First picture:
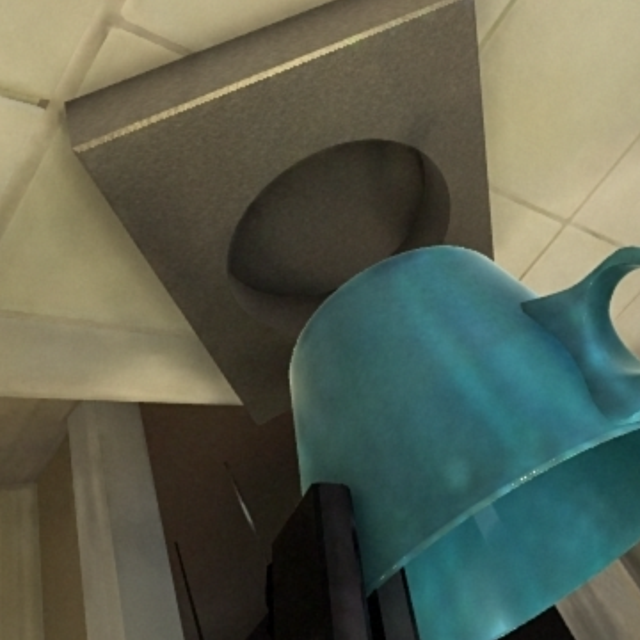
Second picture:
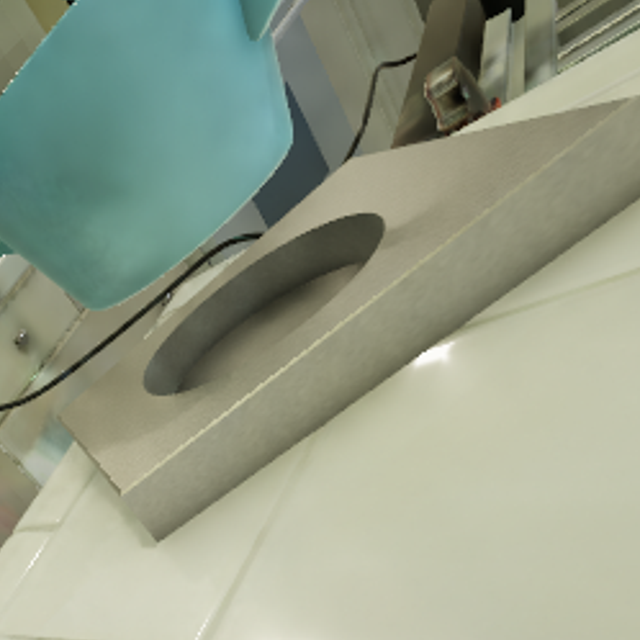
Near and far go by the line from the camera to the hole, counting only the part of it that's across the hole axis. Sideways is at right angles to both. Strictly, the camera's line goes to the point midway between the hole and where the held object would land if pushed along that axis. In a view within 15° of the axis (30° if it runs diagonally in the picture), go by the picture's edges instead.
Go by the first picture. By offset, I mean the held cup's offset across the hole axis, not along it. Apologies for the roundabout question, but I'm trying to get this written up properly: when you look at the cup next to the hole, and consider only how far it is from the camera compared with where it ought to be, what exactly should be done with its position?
Move it closer to the camera
